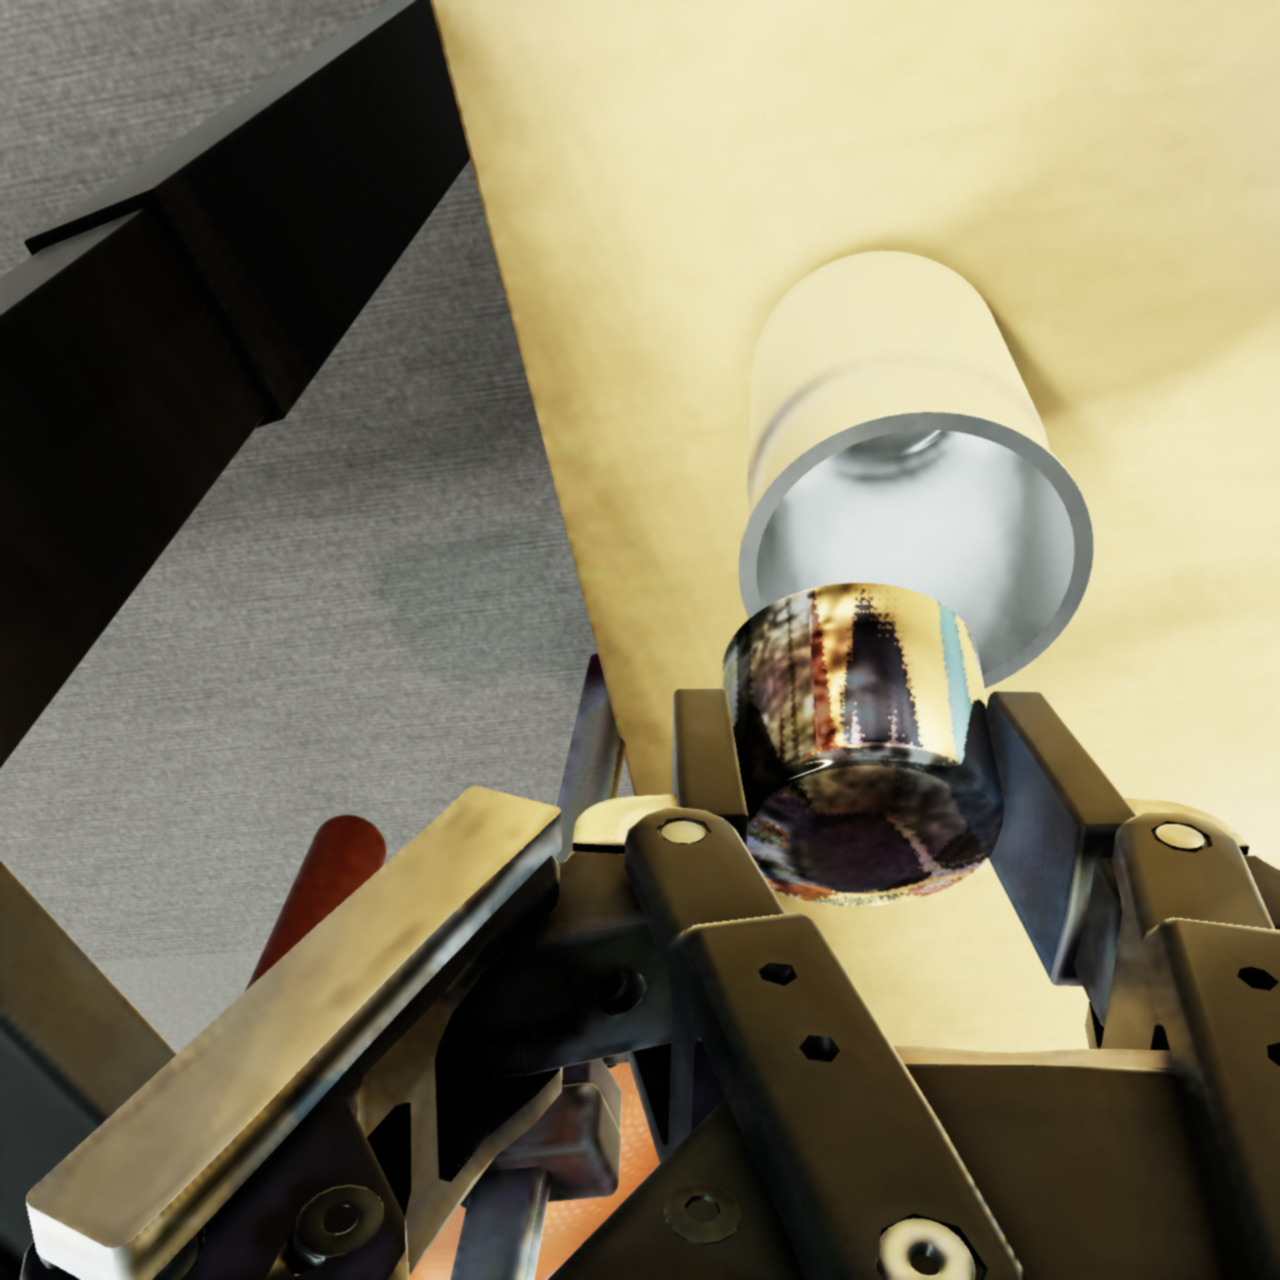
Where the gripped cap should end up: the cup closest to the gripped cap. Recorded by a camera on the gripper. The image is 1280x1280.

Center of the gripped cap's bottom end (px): [848, 666]
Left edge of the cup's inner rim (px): [758, 590]
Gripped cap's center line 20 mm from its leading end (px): [857, 776]
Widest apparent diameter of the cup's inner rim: 319 px
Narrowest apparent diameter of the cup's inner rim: 258 px
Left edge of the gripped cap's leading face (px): [724, 681]
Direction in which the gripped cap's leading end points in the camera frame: [0.05, -0.74, 0.67]
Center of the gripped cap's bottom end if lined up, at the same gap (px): [931, 670]
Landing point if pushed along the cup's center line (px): [837, 564]
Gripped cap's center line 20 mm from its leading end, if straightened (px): [857, 756]
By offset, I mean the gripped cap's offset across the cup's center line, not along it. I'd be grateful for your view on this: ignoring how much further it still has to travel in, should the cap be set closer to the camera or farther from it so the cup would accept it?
farther
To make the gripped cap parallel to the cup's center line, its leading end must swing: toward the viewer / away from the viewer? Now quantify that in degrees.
12 degrees away
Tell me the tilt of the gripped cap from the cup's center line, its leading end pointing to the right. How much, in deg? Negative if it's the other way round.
+1
